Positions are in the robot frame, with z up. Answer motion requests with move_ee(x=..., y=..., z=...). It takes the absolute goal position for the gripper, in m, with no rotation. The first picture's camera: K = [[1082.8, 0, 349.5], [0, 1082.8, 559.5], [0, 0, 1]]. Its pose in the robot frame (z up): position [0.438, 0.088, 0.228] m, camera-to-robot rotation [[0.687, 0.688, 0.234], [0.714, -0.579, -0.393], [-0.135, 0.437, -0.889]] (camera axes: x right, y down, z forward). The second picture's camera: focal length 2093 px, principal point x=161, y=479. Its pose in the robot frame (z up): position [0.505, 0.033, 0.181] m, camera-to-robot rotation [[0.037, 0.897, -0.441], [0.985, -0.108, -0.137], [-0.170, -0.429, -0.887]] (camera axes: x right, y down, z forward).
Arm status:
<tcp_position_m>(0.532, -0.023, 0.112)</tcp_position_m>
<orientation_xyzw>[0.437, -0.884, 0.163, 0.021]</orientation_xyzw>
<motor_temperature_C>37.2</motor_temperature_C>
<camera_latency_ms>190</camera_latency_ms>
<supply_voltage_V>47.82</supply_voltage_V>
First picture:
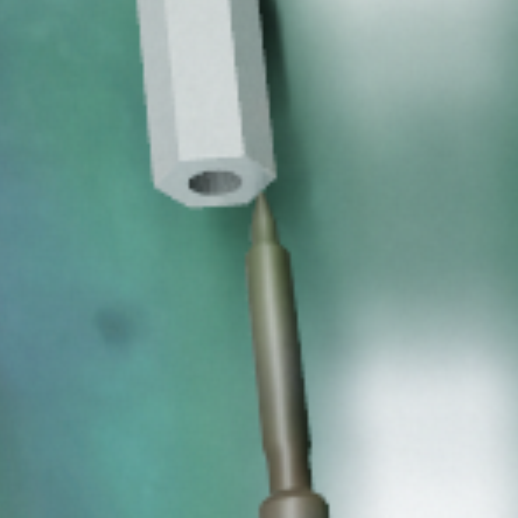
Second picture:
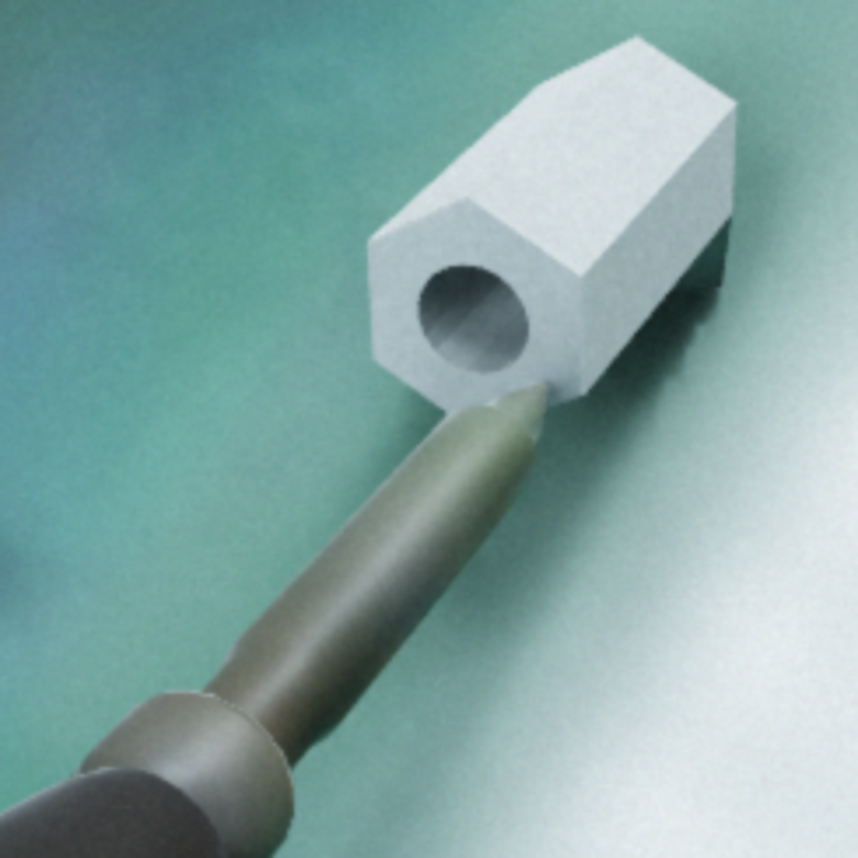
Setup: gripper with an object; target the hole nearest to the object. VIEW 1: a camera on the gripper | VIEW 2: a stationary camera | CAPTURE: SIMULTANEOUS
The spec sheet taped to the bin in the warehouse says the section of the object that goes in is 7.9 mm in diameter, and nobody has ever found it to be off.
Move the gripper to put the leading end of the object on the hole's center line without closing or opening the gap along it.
move_ee(x=0.527, y=-0.029, z=0.114)

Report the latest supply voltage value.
47.82 V
